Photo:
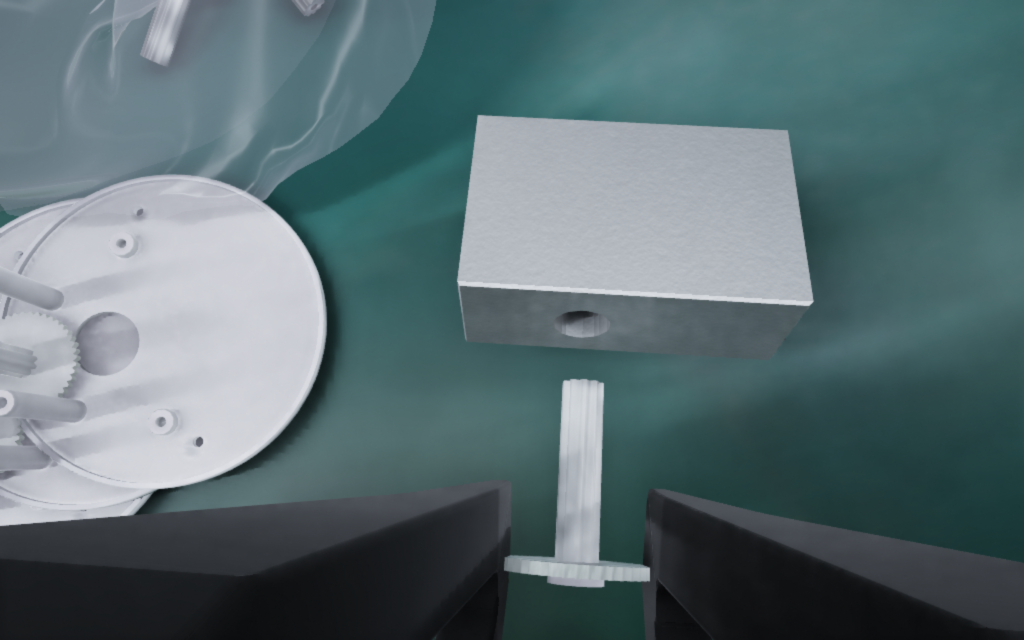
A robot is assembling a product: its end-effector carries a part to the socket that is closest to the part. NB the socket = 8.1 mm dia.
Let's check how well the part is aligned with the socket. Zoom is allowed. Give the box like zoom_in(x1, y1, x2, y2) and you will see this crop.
zoom_in(430, 220, 770, 560)
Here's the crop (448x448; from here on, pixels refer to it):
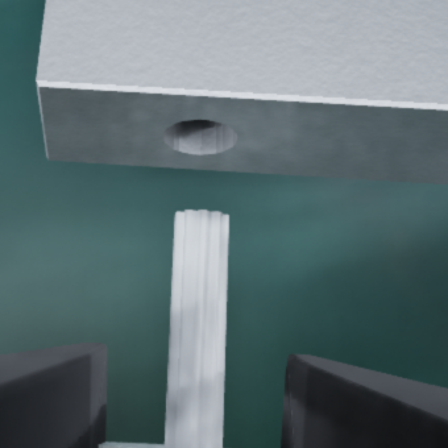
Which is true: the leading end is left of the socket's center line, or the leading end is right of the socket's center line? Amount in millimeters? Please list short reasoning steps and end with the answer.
Leading end at (201, 215), socket at (200, 137)
Gap along the axis ≈ 7.2 mm
Pushed straight in, it lands at (203, 156)
Its miss has a component of 3.8 px right
Scale that way ≈ 9.03 px/mm
Offset = 3.8 / 9.03 = 0.4 mm
Answer: 0.4 mm right
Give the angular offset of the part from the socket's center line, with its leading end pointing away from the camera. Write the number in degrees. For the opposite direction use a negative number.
-12
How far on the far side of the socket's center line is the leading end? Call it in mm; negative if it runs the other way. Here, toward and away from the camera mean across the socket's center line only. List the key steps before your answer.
Leading end at (201, 215), socket at (200, 137)
Gap along the axis ≈ 7.2 mm
Pushed straight in, it lands at (203, 156)
Its miss has a component of 18.7 px away from the camera
Scale that way ≈ 4.16 px/mm
Offset = 18.7 / 4.16 = 4.5 mm
Answer: 4.5
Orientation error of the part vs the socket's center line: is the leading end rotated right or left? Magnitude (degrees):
1 degree right
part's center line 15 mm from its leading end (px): (196, 355)
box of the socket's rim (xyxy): [162, 119, 237, 154]
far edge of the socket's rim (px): (199, 154)
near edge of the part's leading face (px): (202, 209)
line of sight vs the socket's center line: 62 degrees
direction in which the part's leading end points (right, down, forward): [0.06, -0.96, 0.28]
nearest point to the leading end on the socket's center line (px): (198, 198)
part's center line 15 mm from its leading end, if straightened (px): (198, 350)
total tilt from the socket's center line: 12 degrees
